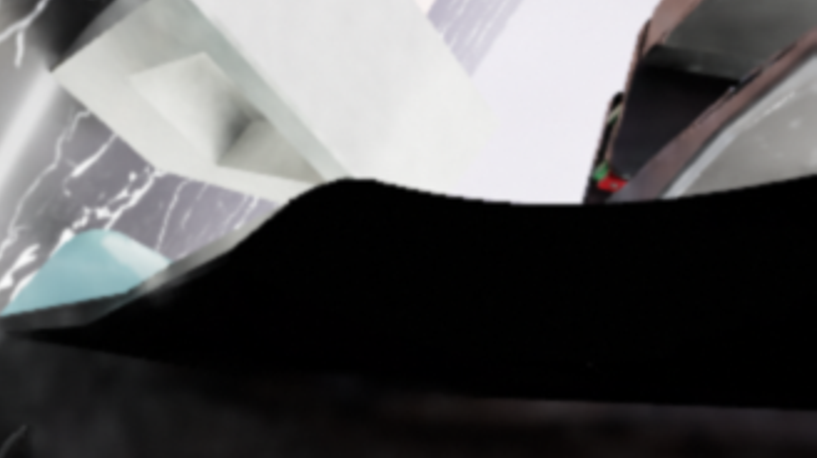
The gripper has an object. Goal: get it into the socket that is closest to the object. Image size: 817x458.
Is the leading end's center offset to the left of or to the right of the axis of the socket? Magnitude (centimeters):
right, 1.56 cm

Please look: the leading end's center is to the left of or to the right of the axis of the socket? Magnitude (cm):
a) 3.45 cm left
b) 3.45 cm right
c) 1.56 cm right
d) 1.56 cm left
c

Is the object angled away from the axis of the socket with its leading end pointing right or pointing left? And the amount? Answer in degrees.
right, 1°

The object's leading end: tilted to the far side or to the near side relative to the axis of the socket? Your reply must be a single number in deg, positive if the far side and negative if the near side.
5

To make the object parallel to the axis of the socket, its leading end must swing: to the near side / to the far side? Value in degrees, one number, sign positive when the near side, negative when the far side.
5

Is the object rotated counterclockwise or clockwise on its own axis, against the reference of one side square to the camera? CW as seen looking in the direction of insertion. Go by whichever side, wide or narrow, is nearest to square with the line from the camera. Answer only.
clockwise

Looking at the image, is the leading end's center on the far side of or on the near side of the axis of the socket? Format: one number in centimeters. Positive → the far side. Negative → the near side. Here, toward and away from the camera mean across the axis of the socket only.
-2.00

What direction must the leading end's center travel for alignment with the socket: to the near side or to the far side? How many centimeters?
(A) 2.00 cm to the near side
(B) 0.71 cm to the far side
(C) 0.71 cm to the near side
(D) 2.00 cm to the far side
D
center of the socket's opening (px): x=211, y=124
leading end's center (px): x=209, y=292
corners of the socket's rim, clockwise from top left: x=123, y=77, x=204, y=51, x=333, y=187, x=216, y=165
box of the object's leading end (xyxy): [111, 222, 360, 399]
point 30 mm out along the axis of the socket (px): x=104, y=256
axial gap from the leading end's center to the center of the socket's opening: 2.38 cm
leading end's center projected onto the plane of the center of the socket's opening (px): x=315, y=155
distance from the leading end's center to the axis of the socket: 2.54 cm
